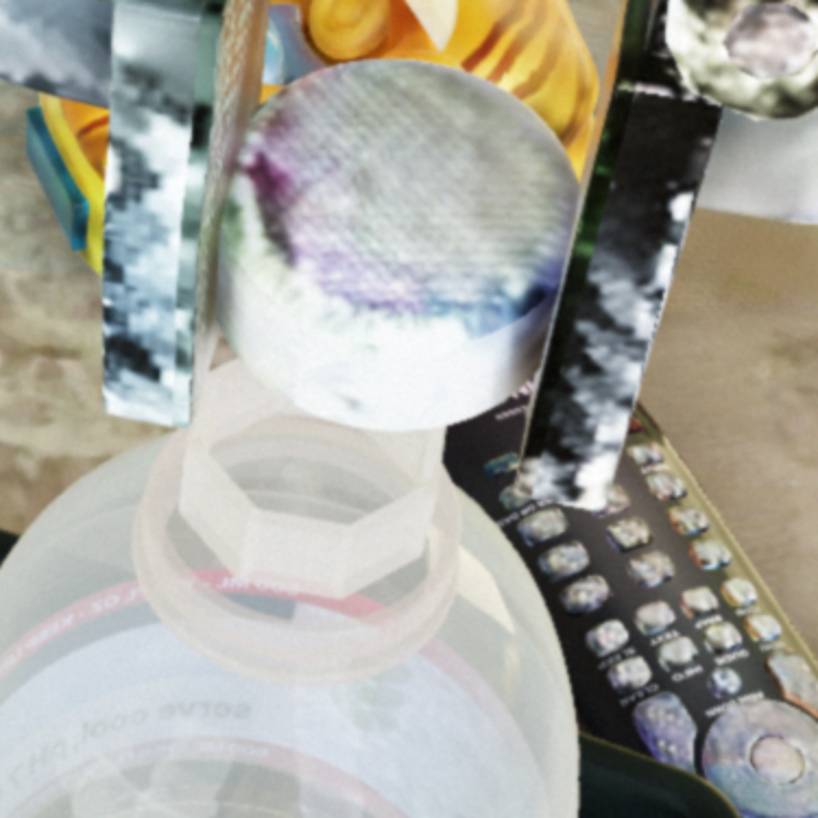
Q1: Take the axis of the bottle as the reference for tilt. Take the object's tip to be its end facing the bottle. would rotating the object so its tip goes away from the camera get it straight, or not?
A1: no

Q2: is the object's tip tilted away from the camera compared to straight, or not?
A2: yes

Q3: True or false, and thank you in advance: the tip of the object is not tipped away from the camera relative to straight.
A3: False

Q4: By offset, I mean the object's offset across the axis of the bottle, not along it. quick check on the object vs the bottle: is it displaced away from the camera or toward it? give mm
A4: away from the camera, 3.3 mm

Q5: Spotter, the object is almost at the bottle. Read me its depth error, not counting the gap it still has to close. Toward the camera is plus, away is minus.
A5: -3.3 mm

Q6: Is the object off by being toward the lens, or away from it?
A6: Away from the lens, 3.3 mm.

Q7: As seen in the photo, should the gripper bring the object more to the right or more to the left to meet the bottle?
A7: It should bring it more to the left.

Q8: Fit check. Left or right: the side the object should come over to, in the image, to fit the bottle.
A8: Left

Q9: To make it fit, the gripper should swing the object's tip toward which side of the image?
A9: Left

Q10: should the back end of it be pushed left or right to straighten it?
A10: right

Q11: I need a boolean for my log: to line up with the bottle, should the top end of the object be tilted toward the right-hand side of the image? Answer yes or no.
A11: yes
